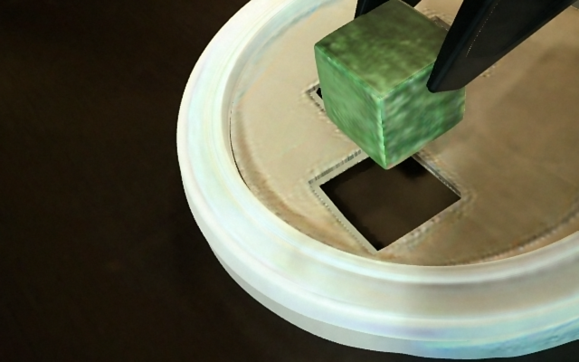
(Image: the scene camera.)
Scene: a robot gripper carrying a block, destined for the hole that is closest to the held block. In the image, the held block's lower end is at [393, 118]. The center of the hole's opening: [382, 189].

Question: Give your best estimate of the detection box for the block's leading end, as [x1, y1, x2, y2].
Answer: [324, 69, 466, 174]

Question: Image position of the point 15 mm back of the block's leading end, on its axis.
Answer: [390, 82]

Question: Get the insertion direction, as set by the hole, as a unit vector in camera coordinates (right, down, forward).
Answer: [0.18, 0.63, 0.76]

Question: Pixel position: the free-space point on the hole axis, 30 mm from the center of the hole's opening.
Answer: [374, 123]

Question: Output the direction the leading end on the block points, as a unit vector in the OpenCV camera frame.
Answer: [0.17, 0.61, 0.77]

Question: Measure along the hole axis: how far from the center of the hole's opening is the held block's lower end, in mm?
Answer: 22 mm

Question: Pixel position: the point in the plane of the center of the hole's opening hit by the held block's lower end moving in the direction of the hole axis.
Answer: [398, 166]

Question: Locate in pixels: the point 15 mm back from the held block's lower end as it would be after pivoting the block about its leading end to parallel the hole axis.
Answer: [390, 81]

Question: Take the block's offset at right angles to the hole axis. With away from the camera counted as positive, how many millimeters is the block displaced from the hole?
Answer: 9 mm

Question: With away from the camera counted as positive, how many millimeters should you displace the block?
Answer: -9 mm

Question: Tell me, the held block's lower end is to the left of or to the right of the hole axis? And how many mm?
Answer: 6 mm right

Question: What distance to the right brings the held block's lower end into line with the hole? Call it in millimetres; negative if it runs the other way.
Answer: -6

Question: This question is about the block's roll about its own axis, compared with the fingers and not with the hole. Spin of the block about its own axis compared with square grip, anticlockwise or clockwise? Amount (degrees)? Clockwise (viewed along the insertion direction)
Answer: 0 degrees

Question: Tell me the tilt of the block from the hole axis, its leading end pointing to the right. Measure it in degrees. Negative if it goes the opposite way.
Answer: -1

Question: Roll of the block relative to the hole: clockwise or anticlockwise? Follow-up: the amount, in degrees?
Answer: 1 degree anticlockwise

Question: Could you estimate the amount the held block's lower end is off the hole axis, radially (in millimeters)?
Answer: 10

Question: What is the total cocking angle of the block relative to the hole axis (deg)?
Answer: 1
